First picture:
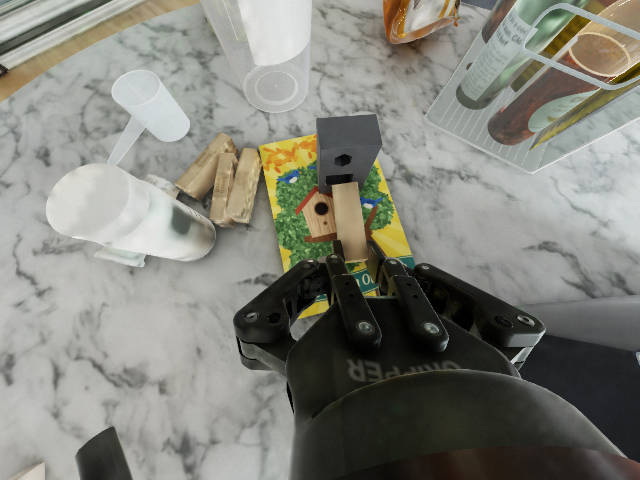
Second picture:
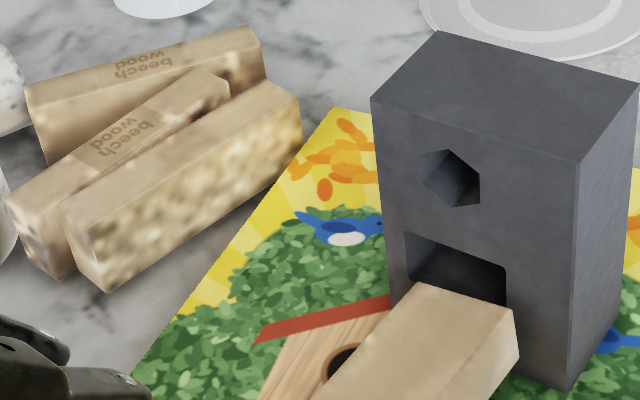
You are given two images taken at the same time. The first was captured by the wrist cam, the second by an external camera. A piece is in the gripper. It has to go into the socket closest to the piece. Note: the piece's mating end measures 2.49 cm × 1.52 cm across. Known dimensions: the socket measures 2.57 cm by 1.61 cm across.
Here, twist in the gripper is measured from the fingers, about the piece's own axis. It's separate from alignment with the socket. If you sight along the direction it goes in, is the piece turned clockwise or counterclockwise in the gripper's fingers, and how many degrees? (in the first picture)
Counterclockwise, 8 degrees

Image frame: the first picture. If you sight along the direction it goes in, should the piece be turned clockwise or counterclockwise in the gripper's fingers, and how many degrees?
Clockwise, 8 degrees

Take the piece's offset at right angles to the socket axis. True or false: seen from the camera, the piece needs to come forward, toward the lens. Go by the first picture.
True

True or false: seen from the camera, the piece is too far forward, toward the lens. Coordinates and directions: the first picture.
False

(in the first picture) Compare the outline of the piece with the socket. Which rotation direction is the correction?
Clockwise

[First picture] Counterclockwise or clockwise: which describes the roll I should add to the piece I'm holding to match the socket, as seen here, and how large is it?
Clockwise, 8°.

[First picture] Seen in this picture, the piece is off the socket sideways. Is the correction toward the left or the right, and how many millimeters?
Toward the left, 4.0 mm

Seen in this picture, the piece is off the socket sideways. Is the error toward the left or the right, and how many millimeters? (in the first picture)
Toward the right, 4.0 mm

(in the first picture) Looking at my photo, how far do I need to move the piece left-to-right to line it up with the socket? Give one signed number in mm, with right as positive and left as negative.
-4.0 mm
